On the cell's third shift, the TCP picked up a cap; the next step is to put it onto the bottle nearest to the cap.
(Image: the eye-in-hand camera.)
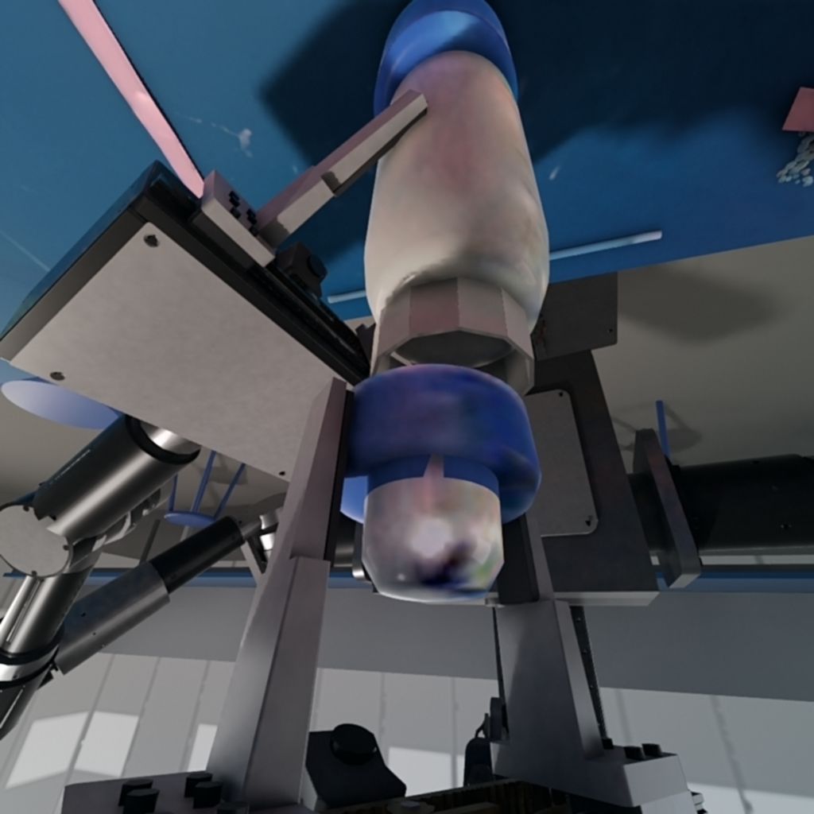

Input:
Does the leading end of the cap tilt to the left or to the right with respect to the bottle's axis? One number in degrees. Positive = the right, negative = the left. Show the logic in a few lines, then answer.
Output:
Leading end at (430, 428)
50 mm back along its center line: (432, 601)
If it were straight, that would be at (430, 603)
The difference has a component of 2.7 px to the right
At about 4.06 px/mm, that's 2.7 / 4.06 = 0.7 mm
Its back end leans asin(0.7 / 50) = 1° that way, so its leading end points to the left
Answer: -1

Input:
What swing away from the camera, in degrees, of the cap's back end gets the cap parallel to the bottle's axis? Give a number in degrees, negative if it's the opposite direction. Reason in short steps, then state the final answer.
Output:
If it were straight, the cap would be seen about 62° from end-on
It's seen about 56° from end-on
Its back end leans 62 - 56 = 6° nearer to the camera, so its leading end points further from the camera
Answer: 6

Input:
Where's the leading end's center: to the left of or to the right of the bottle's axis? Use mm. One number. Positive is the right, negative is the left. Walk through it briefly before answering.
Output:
Leading end at (430, 428), bottle at (451, 383)
Gap along the axis ≈ 14.6 mm
Pushed straight on, it lands at (430, 390)
Its miss has a component of 20.7 px to the left
Scale that way ≈ 2.98 px/mm
Offset = 20.7 / 2.98 = 6.9 mm
Answer: -6.9

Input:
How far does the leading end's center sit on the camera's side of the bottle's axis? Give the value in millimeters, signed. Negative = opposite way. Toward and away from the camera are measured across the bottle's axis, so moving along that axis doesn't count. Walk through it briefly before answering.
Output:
Leading end at (430, 428), bottle at (451, 383)
Gap along the axis ≈ 14.6 mm
Pushed straight on, it lands at (430, 390)
Its miss has a component of 6.3 px further from the camera
Scale that way ≈ 1.67 px/mm
Offset = 6.3 / 1.67 = 3.8 mm
Answer: -3.8
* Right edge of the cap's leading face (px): (526, 426)
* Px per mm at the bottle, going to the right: 3.0
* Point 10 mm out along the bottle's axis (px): (451, 409)
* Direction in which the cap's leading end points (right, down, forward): [0.03, -0.80, 0.60]
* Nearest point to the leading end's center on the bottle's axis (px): (452, 422)
